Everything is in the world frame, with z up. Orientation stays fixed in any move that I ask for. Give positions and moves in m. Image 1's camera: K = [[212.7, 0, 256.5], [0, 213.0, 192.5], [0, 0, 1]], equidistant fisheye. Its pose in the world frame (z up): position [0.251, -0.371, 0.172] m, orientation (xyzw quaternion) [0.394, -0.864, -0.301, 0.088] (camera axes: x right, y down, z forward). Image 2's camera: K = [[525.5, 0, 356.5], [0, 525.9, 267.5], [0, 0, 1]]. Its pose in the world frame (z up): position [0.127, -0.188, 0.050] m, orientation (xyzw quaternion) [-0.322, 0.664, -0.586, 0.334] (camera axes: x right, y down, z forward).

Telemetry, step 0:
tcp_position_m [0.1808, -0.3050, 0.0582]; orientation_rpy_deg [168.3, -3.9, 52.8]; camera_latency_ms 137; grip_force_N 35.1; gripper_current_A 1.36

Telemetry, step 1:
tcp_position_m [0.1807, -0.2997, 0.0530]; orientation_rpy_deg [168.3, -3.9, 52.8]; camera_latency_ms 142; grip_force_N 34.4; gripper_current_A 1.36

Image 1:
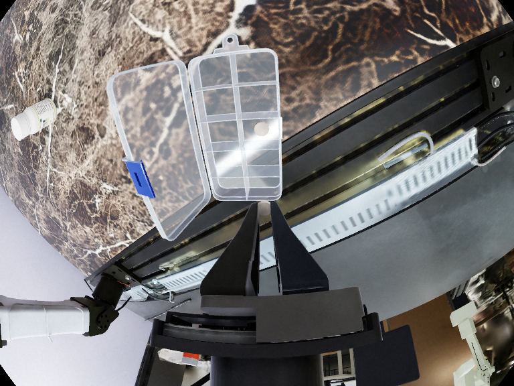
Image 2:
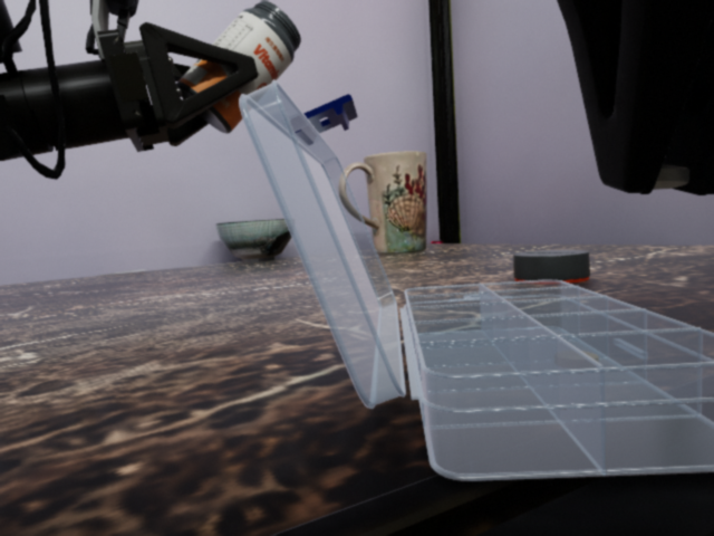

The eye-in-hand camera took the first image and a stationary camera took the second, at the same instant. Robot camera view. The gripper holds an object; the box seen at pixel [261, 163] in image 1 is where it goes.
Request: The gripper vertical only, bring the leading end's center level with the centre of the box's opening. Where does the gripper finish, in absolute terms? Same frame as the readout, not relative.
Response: [0.1807, -0.2997, 0.0221]
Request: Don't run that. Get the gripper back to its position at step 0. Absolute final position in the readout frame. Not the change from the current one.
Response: [0.1808, -0.3050, 0.0582]
